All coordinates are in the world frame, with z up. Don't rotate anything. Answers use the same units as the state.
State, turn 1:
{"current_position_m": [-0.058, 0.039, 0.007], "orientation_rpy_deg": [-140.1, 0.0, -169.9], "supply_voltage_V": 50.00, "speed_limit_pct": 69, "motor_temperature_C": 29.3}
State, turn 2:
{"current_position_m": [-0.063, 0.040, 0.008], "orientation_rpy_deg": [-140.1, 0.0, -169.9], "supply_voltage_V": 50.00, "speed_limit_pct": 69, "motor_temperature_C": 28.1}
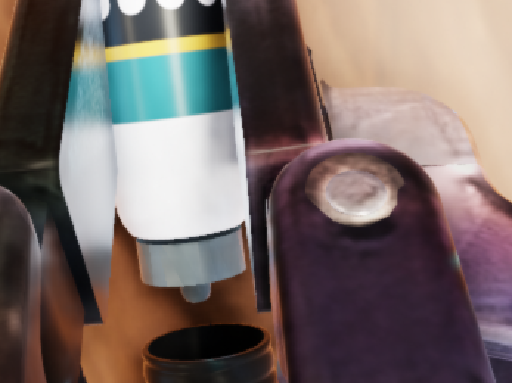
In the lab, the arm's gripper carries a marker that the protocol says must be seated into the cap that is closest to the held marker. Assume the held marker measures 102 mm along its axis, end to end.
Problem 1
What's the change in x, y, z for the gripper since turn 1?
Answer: [-0.005, 0.001, 0.001]
